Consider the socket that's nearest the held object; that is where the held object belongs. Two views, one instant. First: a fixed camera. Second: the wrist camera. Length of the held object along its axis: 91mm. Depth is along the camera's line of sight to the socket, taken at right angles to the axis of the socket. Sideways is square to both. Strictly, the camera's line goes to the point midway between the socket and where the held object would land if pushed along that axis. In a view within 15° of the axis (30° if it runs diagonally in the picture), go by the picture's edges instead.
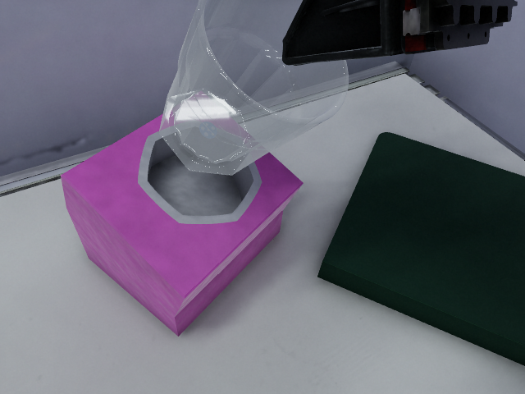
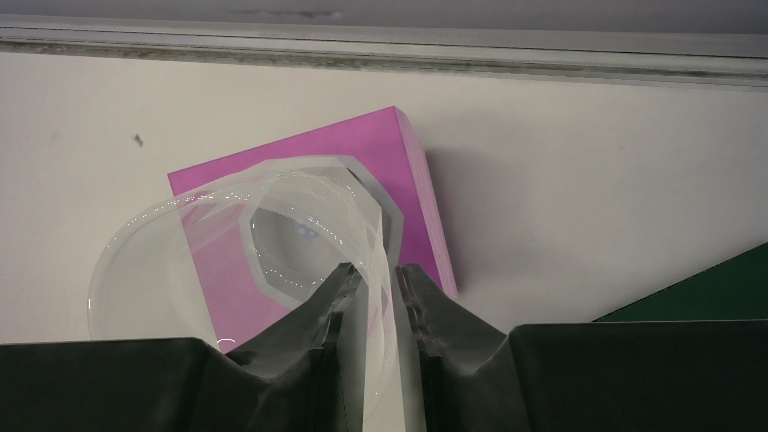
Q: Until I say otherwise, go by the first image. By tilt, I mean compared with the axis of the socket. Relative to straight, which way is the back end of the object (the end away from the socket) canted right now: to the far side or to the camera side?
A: Camera side

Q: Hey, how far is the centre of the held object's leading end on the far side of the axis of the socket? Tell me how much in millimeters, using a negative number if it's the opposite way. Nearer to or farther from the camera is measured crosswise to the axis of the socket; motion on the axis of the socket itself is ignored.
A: 10.5

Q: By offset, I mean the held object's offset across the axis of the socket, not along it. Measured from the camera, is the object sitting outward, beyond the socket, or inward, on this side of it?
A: Outward

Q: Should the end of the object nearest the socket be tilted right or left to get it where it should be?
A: right

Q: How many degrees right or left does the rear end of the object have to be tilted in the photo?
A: 13° left.

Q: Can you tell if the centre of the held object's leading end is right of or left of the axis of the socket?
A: left
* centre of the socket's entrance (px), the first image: [201, 170]
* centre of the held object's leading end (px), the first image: [207, 130]
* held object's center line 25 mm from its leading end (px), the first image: [223, 112]
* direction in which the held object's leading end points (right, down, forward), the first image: [-0.49, 0.33, 0.80]
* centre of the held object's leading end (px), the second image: [308, 224]
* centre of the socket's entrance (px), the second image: [319, 237]
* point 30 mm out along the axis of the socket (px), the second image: [299, 248]
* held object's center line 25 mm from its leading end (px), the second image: [295, 246]
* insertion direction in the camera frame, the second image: [0.17, -0.12, 0.98]
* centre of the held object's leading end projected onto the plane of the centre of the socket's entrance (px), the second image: [327, 216]
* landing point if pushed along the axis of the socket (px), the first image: [199, 156]
